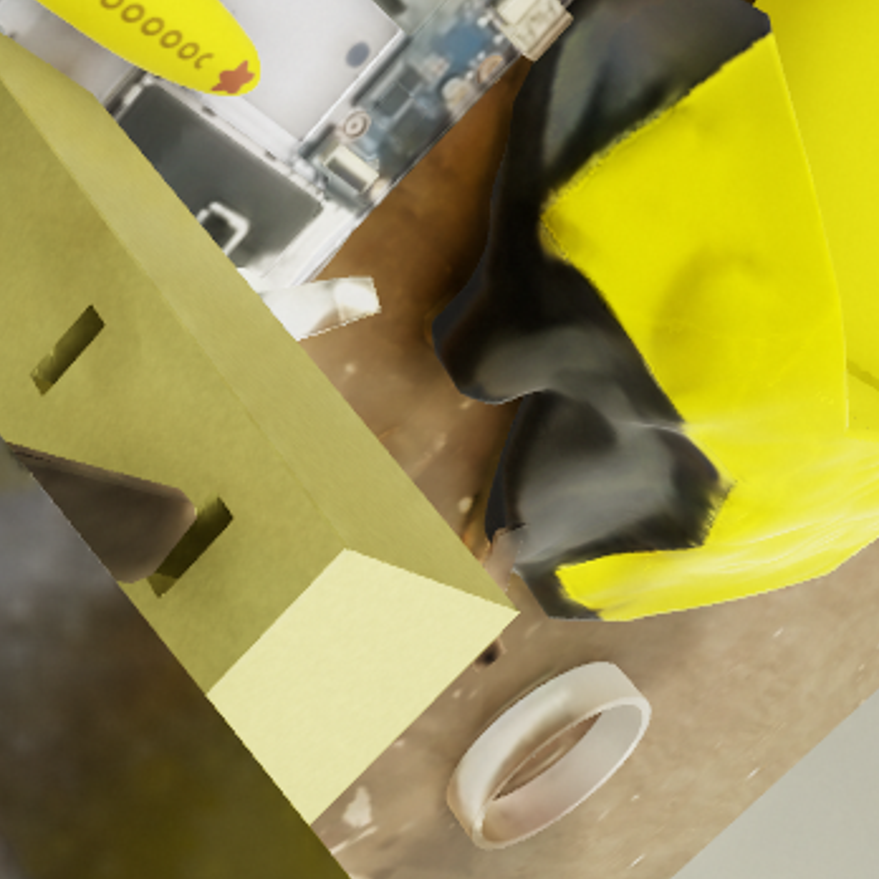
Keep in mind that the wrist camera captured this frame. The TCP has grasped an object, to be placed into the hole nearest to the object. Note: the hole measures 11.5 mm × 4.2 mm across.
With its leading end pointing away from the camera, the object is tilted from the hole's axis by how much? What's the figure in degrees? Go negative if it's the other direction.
7
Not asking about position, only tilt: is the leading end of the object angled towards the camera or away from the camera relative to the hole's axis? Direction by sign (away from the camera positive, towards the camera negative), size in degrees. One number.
7
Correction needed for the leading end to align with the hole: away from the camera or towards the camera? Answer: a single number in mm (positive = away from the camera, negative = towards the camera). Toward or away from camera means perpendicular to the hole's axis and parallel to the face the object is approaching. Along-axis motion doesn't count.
0.6
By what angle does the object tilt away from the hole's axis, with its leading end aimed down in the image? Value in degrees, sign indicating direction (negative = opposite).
-4
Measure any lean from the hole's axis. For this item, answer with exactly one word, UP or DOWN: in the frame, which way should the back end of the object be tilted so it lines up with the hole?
UP
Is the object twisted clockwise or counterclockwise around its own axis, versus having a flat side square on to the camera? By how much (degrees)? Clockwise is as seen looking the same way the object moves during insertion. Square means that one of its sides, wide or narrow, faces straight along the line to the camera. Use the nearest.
clockwise, 34°
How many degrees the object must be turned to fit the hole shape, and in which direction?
5° clockwise
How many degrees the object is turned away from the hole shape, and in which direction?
5° counterclockwise
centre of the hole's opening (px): (186, 544)
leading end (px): (168, 538)
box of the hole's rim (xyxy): [140, 488, 234, 600]
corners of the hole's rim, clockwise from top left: (214, 488), (234, 518), (158, 600), (140, 568)
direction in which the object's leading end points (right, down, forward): [0.52, 0.31, 0.80]
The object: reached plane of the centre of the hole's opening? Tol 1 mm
no
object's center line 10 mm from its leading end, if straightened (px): (101, 517)
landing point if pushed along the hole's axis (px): (191, 546)
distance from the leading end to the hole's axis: 0.6 mm
